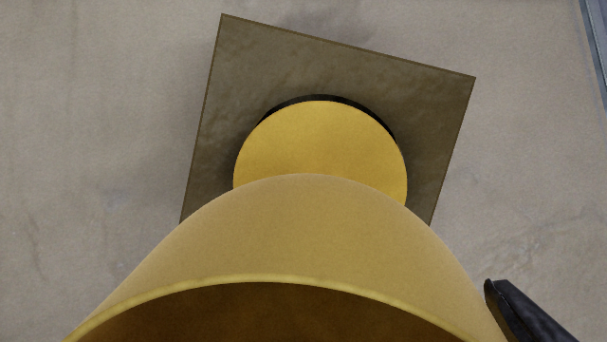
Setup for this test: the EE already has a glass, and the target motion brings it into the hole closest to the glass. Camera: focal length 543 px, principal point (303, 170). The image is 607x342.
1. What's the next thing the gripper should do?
Tilt the glass's back end 3.4° toward the top of the picture, pivoting on its leading end. Then guide it straight in.
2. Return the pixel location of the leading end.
(319, 186)
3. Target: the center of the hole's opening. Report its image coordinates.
(319, 180)
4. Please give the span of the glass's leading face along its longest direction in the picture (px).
173 px
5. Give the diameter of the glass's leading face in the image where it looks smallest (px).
164 px
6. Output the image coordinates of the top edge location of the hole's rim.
(320, 94)
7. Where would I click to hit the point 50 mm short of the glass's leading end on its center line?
(316, 229)
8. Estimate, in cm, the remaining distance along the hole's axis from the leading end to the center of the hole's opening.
Unclear when looking along the axis: probably 0.70 to 3.30 cm. A look from the side would settle it.
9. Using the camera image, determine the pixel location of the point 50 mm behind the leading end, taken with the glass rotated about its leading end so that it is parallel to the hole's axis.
(313, 220)
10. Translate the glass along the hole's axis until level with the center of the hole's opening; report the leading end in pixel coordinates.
(320, 179)
